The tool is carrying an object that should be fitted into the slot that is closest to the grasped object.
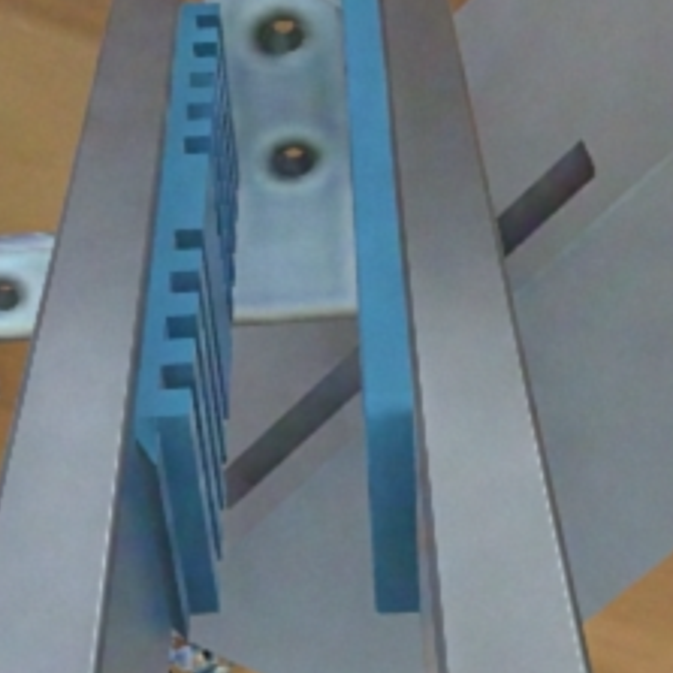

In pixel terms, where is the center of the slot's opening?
[398, 331]
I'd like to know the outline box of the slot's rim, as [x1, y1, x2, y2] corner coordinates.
[224, 138, 598, 512]
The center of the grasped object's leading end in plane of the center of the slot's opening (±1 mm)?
Yes
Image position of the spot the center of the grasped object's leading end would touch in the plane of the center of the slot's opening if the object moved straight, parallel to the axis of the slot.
[376, 315]
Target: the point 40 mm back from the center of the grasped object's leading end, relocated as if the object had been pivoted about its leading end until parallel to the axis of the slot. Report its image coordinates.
[53, 113]
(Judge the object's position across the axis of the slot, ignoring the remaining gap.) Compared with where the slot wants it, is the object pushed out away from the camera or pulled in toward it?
Pushed out
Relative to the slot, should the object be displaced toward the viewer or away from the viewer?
Toward the viewer
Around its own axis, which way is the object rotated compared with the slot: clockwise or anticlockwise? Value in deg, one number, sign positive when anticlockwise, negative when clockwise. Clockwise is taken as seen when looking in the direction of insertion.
-7.2
